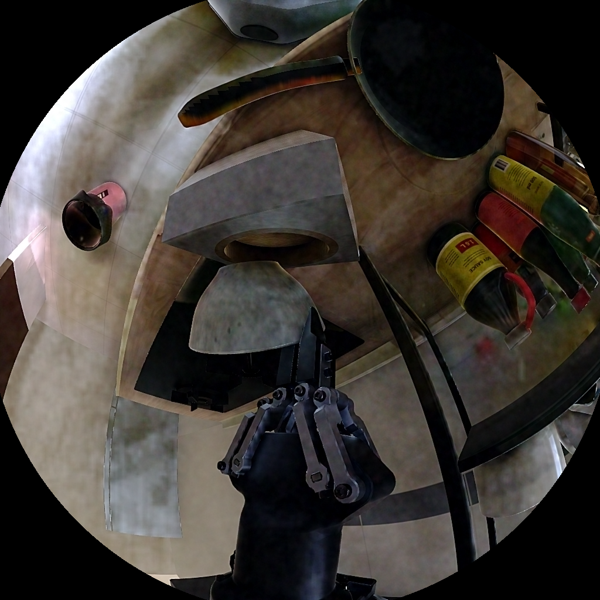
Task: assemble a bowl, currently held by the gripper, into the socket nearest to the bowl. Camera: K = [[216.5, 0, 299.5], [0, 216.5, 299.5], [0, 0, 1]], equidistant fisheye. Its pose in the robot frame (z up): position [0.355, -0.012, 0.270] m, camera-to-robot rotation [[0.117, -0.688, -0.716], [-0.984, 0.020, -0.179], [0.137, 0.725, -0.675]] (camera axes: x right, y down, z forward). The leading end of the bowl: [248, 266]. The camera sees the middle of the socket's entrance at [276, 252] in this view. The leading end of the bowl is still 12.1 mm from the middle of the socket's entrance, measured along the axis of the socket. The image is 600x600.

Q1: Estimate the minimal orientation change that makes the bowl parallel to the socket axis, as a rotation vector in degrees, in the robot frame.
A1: [-5, 6, -4]
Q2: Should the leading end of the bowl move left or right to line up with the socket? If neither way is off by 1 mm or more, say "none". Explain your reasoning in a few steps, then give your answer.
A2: Leading end at [248, 266], socket at [276, 252]
Gap along the axis ≈ 12.1 mm
Pushed straight in, it lands at [248, 252]
Its miss has a component of 28.0 px left
Scale that way ≈ 1.19 px/mm
Offset = 28.0 / 1.19 = 23.5 mm
Answer: right
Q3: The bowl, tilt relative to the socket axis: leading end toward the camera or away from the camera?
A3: toward
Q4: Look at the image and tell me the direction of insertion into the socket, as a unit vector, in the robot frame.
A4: [0.62, 0.00, -0.78]
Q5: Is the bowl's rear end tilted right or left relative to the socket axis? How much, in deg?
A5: right, 6°
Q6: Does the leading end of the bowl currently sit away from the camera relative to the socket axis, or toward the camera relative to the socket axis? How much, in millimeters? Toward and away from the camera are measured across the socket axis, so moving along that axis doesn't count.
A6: Unclear from this view: probably between 10.0 mm toward and 2.0 mm away. I'd look again from closer, or from another side.
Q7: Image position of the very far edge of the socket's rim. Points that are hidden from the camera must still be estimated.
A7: [274, 265]
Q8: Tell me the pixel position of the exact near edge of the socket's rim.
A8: [281, 232]
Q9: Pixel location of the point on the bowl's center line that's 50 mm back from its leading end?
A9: [255, 327]
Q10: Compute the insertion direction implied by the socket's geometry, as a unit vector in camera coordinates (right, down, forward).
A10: [-0.04, -1.00, 0.08]
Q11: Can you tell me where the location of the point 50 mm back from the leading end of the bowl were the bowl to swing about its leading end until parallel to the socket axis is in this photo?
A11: [249, 328]
